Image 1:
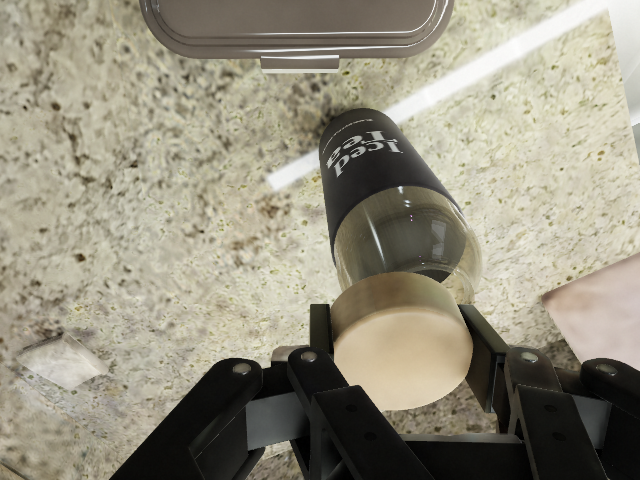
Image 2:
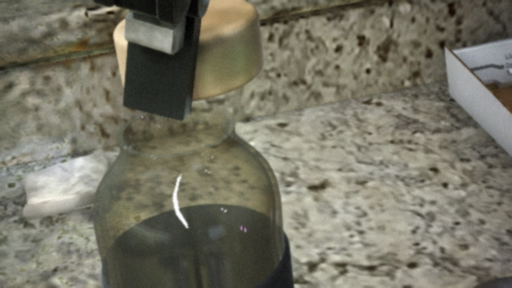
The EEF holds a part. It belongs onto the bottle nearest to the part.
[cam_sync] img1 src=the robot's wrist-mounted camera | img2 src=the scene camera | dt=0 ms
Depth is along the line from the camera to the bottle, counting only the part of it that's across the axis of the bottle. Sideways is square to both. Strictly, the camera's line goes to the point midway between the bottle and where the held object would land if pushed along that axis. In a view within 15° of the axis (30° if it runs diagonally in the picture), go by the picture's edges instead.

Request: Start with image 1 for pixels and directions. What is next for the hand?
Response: Tilt the part's back end 2° right, pivoting on its leading end. Move the part 14.4 mm right and 8.4 mm farther from the camera. Then guide it straight on.
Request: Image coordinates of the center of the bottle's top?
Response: [424, 307]
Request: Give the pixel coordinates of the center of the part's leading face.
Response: [391, 322]
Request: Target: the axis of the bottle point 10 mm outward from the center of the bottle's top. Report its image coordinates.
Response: [431, 323]
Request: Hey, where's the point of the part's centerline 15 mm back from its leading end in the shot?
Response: [397, 351]
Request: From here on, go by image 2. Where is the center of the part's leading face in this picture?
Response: [194, 75]
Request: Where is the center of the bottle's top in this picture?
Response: [176, 128]
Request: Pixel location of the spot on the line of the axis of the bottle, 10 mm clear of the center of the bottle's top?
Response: [172, 102]
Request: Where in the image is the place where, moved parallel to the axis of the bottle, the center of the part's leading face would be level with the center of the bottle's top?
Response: [199, 107]
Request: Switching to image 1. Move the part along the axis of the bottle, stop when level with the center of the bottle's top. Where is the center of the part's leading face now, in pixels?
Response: [385, 302]
